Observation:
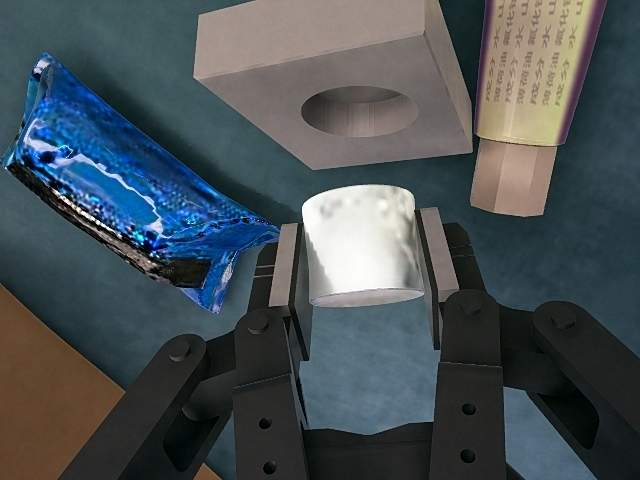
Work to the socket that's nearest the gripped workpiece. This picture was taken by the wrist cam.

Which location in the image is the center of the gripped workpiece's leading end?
x=357, y=203
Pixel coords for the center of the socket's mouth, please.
x=359, y=114
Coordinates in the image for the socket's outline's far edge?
x=358, y=137
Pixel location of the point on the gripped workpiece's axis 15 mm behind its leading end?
x=362, y=250
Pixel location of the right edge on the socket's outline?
x=418, y=114
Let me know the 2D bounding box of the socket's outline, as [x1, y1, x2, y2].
[300, 86, 418, 137]
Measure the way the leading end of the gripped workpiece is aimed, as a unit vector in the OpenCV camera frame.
[-0.07, -0.97, 0.24]
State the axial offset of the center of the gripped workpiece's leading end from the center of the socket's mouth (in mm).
26.8 mm
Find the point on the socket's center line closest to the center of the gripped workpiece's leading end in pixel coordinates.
x=357, y=198
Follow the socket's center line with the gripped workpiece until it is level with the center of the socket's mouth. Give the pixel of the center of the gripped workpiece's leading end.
x=359, y=122
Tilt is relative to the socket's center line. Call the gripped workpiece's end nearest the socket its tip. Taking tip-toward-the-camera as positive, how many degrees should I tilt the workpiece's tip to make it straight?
2.3 degrees
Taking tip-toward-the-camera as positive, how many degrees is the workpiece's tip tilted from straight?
-2.3 degrees
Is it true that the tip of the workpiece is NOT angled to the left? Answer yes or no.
no
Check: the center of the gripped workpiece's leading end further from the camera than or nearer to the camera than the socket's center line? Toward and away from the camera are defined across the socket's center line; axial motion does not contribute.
Further
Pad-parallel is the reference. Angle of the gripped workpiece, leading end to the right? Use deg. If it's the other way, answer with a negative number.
0.0
